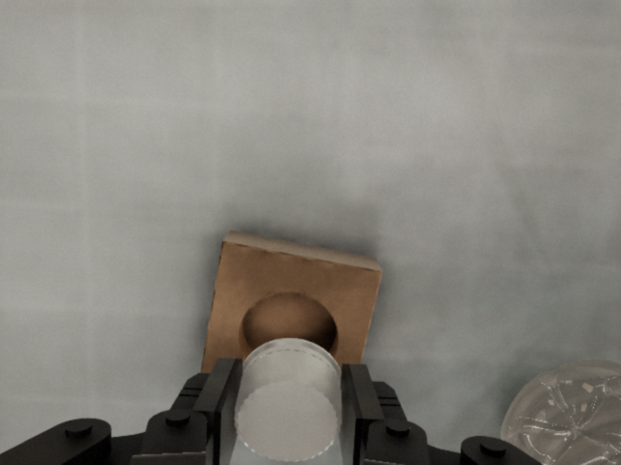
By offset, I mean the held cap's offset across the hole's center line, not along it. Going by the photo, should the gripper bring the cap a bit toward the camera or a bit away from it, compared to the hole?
A bit toward the camera, 4.1 mm.

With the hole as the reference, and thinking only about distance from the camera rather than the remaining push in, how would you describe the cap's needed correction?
Closer to the camera

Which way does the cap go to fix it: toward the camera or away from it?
Toward the camera, 4.1 mm.

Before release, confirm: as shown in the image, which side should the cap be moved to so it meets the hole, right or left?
Left

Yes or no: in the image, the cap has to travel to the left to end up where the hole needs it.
Yes

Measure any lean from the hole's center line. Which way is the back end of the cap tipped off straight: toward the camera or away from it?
The back end is tipped away from the camera.

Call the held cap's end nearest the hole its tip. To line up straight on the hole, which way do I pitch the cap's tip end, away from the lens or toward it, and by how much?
Away from the lens, 5.2°

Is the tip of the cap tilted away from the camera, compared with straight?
No
